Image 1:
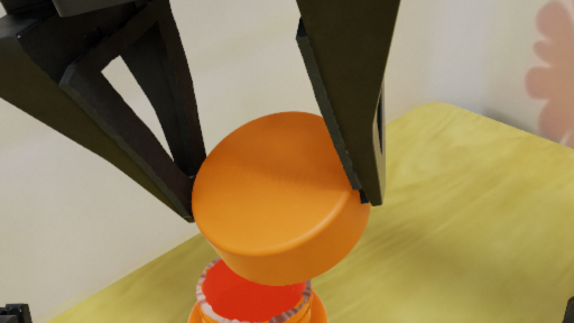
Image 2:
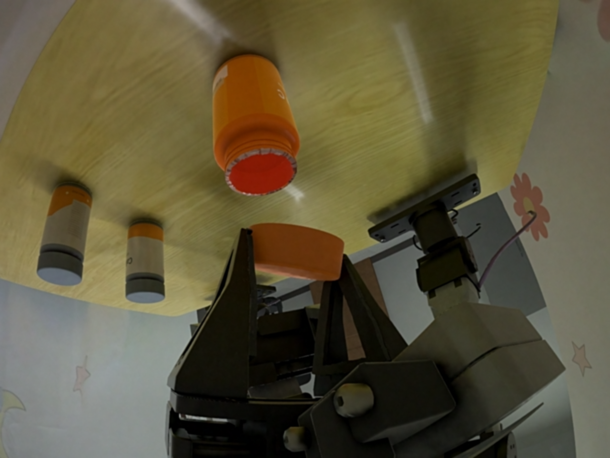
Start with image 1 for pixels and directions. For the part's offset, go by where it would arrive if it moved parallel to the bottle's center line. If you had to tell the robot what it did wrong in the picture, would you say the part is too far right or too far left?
I'd say it's too far right.

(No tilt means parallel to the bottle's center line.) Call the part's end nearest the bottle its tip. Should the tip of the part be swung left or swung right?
It should be swung left.

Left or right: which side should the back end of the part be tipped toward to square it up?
Right

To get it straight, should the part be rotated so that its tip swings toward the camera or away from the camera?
Toward the camera

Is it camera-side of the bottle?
Yes.

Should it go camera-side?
No.
